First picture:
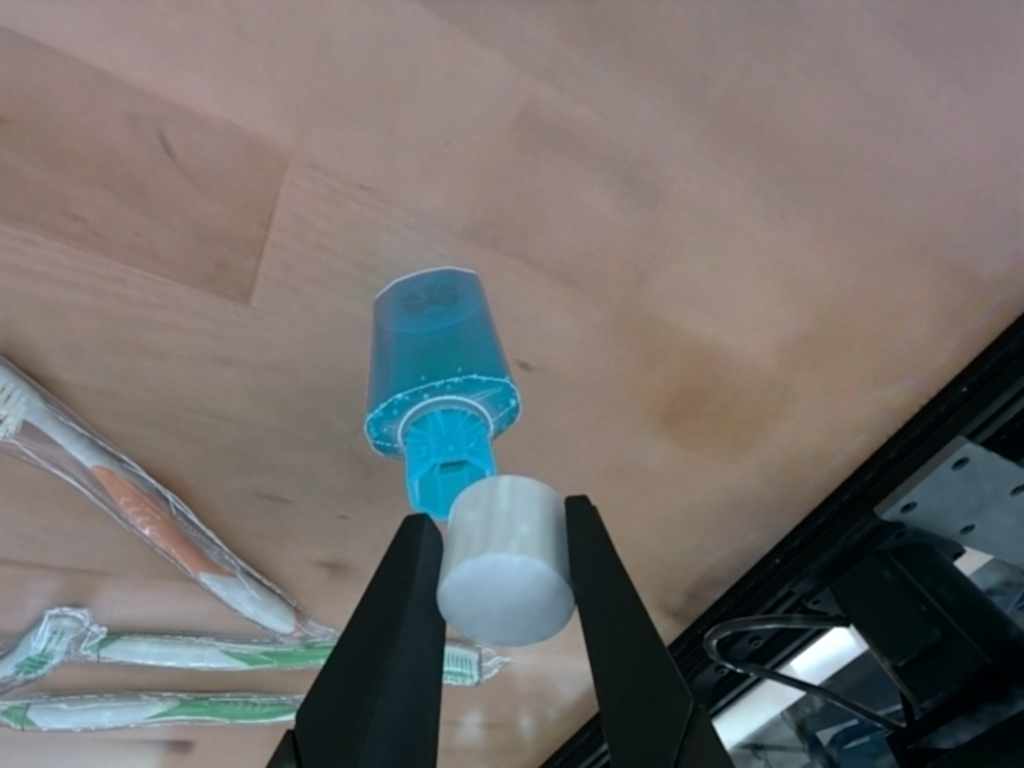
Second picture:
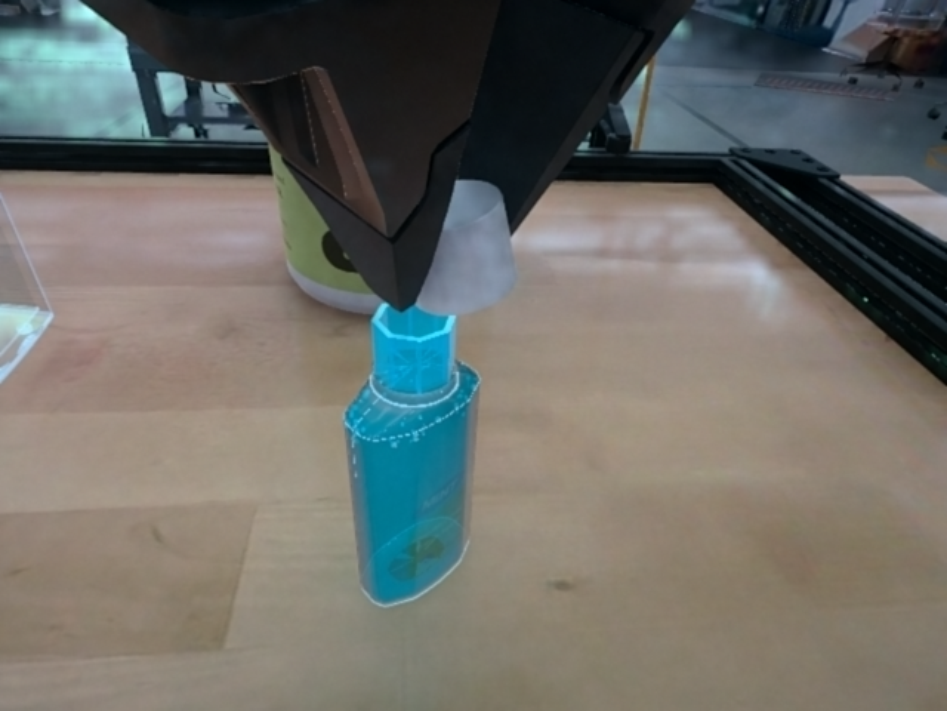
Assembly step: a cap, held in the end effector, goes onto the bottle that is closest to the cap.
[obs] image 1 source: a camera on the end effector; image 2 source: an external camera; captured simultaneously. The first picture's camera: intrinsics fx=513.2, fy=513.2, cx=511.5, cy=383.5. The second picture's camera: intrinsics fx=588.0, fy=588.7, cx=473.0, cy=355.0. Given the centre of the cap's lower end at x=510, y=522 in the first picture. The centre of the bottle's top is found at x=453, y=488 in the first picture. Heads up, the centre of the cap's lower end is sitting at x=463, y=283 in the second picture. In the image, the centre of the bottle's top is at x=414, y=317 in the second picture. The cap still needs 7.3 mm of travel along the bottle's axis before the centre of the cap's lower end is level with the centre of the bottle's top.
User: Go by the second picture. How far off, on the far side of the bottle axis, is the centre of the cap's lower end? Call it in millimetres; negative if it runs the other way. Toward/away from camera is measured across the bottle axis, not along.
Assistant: 2

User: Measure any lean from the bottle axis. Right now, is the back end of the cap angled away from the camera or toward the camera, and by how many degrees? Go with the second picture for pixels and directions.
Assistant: Toward the camera, 2.0 degrees

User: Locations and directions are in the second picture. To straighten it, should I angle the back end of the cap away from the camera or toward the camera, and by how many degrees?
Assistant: Away from the camera, 2.0 degrees

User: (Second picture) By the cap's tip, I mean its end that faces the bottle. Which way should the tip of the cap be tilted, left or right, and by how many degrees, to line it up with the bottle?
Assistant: Left, 13.7 degrees

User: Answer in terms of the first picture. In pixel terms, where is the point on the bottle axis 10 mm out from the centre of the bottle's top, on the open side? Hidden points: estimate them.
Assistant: x=458, y=528

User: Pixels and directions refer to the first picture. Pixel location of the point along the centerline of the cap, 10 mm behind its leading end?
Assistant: x=508, y=564

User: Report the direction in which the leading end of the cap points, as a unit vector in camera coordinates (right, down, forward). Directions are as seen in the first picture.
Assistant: [0.04, -0.49, 0.87]

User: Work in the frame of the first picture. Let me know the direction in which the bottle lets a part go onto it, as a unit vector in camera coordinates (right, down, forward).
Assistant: [-0.18, -0.56, 0.81]

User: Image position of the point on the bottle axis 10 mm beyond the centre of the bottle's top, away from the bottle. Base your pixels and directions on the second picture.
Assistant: x=413, y=276

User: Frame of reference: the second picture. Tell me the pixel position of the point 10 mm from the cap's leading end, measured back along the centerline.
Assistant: x=454, y=241

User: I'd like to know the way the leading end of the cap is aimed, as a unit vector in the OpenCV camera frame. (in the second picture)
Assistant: [0.19, 0.77, 0.62]

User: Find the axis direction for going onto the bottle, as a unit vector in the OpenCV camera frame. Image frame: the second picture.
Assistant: [-0.05, 0.81, 0.59]

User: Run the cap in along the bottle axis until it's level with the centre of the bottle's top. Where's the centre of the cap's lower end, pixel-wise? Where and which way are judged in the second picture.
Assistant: x=462, y=313

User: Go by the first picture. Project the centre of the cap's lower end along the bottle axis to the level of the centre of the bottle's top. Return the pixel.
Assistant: x=504, y=494

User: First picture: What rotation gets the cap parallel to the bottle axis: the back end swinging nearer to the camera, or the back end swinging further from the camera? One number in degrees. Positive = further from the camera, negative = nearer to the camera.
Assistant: 6.6

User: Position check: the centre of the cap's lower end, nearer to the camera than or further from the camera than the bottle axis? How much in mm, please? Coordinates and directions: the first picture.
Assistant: further, 4 mm

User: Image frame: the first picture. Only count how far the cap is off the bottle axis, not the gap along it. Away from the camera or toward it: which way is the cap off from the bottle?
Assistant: away
